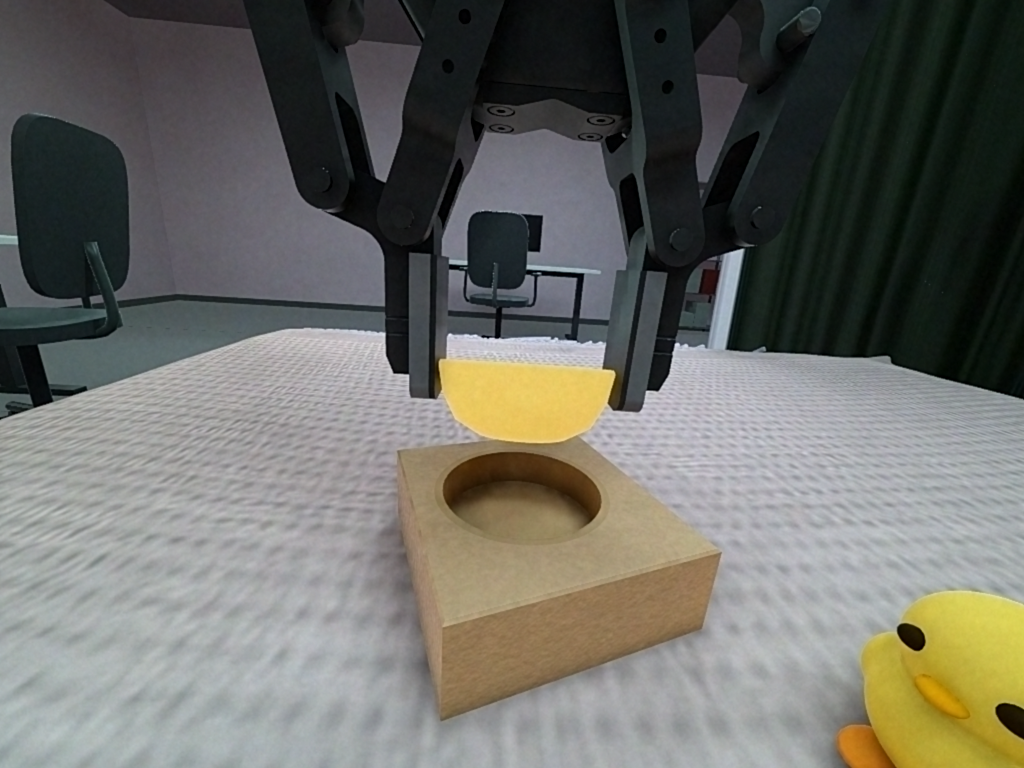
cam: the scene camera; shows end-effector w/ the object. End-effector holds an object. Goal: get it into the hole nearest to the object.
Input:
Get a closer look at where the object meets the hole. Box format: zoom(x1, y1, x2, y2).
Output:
zoom(410, 330, 690, 610)
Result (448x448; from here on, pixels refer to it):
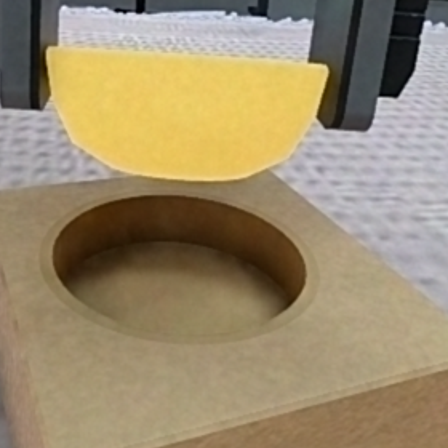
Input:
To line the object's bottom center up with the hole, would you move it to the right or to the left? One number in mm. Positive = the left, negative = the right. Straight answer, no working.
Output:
-1.4
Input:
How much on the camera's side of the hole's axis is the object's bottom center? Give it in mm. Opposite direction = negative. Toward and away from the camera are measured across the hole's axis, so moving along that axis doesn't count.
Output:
1.8
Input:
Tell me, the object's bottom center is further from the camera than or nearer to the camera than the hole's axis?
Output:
Nearer
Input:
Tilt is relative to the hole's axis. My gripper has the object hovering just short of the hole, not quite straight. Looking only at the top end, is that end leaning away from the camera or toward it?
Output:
Away from the camera.
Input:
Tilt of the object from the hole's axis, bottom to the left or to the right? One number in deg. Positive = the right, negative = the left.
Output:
1
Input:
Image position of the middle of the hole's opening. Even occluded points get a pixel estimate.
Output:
(179, 252)
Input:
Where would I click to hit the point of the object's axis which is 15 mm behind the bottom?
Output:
(184, 83)
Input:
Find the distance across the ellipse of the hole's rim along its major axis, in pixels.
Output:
255 px
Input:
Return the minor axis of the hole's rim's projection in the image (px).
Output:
138 px
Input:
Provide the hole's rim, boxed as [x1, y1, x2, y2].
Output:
[51, 194, 305, 334]
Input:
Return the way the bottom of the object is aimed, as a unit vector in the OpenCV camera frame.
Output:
[-0.07, 1.00, 0.04]
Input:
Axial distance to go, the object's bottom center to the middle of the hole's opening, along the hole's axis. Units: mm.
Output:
18.3 mm
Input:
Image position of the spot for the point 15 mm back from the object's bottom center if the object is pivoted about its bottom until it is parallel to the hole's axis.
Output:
(184, 86)
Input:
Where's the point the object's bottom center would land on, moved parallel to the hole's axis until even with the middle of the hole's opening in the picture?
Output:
(171, 256)
